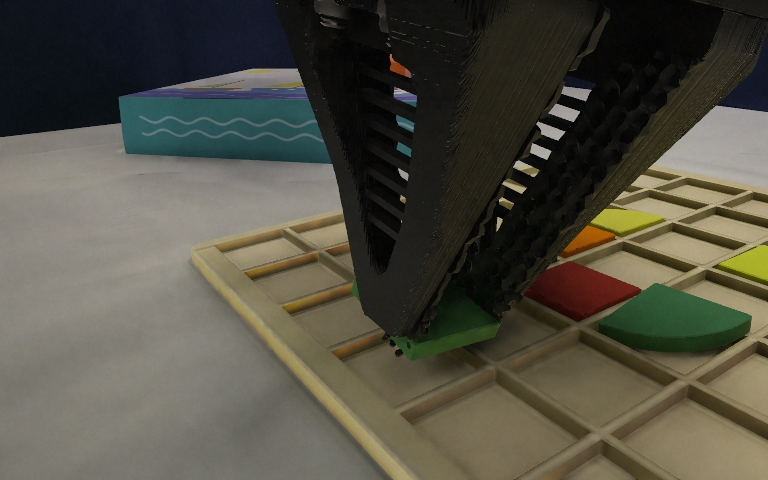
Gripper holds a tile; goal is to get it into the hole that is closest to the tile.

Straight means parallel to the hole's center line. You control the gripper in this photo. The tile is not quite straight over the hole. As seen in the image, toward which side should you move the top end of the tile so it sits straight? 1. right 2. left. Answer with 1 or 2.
2

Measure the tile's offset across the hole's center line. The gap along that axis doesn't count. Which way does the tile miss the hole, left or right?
right

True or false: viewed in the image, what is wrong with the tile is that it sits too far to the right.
True

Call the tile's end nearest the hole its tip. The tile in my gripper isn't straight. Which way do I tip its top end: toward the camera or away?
Away from the camera.

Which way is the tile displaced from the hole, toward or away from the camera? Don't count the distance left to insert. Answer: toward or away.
away

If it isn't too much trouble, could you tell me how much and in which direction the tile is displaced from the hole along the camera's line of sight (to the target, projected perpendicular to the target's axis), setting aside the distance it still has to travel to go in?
3.1 mm away from the camera
